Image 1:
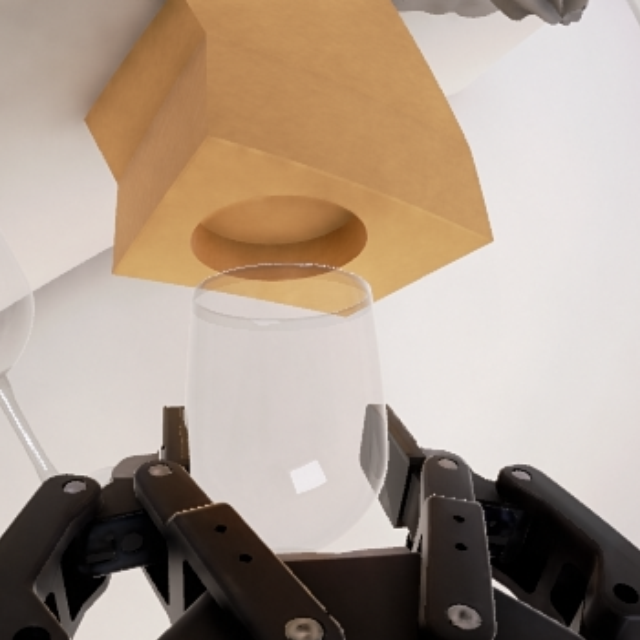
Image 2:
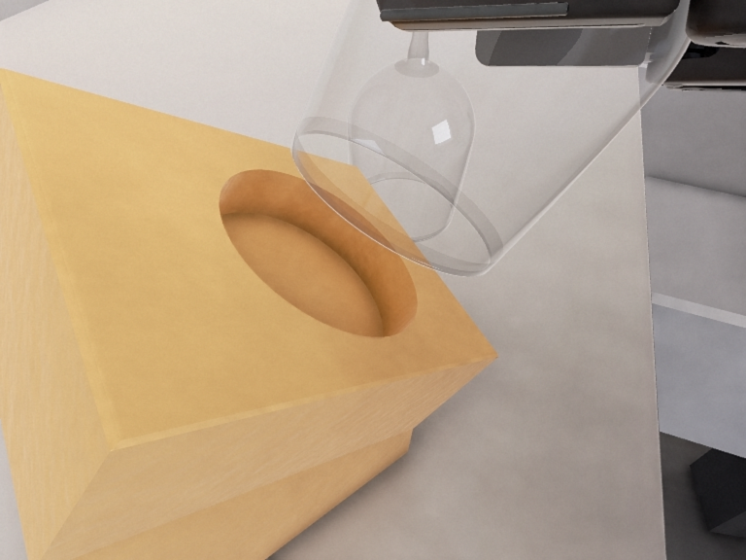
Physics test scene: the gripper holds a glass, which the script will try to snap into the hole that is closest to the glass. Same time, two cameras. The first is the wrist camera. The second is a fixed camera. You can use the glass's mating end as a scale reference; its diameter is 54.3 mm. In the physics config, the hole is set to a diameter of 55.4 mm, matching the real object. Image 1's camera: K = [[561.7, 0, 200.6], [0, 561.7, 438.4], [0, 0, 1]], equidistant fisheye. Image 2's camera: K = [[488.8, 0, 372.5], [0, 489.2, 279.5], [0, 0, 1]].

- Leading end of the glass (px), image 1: (281, 294)
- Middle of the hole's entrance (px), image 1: (279, 243)
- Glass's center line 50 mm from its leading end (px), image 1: (286, 467)
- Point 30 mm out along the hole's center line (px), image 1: (284, 332)
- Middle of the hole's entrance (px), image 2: (327, 246)
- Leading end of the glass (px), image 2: (395, 199)
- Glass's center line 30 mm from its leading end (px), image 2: (475, 77)
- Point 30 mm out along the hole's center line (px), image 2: (401, 148)
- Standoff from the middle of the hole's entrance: 20.2 mm
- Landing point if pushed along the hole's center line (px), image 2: (346, 260)
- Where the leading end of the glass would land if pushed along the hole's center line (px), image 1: (277, 234)

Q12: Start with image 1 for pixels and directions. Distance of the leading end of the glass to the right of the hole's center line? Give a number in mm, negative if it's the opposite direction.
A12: -0.3

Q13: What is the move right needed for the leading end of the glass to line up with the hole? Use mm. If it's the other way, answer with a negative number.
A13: +0.3

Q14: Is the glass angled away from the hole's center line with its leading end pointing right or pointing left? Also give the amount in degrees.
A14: Right, 0.9°

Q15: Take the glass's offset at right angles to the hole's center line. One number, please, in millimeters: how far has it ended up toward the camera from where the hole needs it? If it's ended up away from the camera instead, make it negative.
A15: +5.8 mm

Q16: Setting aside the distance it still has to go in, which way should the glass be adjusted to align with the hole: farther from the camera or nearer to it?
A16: Farther

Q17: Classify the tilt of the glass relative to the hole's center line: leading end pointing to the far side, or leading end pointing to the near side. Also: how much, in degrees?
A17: Near side, 5.6°

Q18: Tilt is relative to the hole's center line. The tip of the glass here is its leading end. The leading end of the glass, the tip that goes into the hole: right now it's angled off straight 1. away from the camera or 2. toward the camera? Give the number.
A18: 2

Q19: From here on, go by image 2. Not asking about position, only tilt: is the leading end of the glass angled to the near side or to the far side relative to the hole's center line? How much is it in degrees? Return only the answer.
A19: Near side, 1.2°
